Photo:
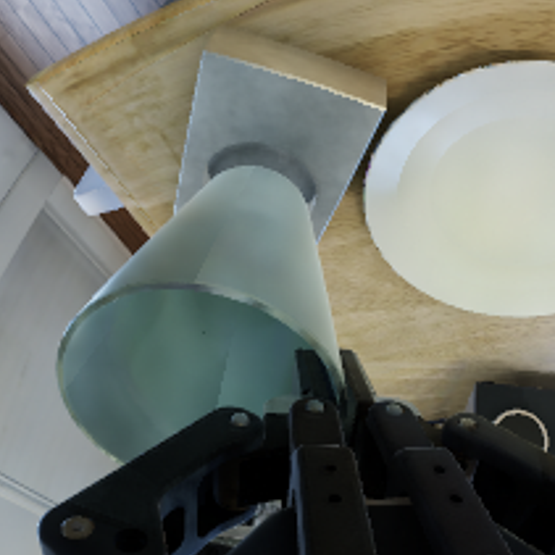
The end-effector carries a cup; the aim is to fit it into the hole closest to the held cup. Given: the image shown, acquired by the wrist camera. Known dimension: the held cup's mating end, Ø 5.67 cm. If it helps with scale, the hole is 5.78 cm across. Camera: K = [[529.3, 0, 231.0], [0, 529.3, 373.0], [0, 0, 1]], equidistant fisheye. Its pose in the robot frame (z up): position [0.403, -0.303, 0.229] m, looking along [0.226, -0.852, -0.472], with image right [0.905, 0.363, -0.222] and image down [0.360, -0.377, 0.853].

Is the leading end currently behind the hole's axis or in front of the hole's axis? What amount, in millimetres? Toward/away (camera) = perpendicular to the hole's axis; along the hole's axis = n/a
1.2 mm behind
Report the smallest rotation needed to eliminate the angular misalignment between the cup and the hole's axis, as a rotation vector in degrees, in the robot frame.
[18, 4, 0]
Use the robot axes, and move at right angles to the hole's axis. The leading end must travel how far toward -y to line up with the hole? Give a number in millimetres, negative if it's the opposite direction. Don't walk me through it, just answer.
-0.9
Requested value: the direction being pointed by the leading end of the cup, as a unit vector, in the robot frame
[0.07, -0.31, -0.95]
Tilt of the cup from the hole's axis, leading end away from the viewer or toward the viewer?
Away
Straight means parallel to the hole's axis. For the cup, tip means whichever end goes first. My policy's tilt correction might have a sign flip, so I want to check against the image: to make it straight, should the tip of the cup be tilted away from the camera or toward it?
The tip should be tilted toward the camera.
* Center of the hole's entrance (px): (258, 189)
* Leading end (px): (252, 218)
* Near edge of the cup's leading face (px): (267, 167)
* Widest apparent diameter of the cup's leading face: 114 px
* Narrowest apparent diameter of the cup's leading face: 100 px
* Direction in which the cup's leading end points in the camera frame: [0.16, -0.67, 0.73]
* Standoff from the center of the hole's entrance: 20.0 mm
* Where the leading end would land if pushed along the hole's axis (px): (260, 191)
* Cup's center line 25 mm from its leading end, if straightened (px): (241, 255)
